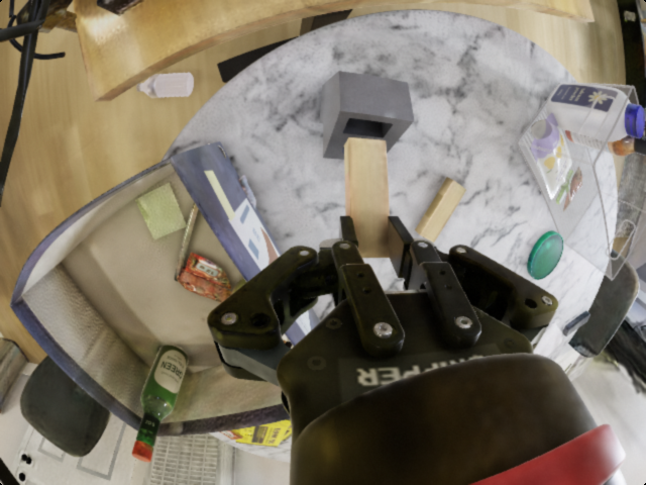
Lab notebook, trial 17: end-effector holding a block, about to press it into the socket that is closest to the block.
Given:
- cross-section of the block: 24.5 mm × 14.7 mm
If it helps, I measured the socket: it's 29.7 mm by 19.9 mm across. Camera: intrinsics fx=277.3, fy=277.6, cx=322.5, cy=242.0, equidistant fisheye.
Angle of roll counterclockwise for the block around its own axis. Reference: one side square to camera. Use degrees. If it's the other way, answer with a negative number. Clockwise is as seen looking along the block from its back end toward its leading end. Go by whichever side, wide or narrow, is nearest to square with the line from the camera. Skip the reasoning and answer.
-17

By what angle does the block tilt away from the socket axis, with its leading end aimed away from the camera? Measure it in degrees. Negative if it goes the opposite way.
-7

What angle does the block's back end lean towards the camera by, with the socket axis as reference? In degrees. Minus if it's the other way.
-7

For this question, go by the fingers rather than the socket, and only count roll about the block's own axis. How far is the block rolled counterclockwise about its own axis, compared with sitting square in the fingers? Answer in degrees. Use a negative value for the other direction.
-7

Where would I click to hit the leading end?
(364, 142)

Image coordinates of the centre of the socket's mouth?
(367, 128)

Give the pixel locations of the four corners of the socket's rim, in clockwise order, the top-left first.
(349, 118), (393, 124), (383, 138), (342, 133)

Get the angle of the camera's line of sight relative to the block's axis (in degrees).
68

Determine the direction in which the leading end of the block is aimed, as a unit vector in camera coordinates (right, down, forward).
[-0.01, -1.00, 0.02]

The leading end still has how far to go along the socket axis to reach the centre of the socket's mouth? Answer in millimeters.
11.0 mm

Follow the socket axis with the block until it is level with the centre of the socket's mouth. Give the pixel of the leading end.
(363, 128)

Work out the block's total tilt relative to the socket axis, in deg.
7
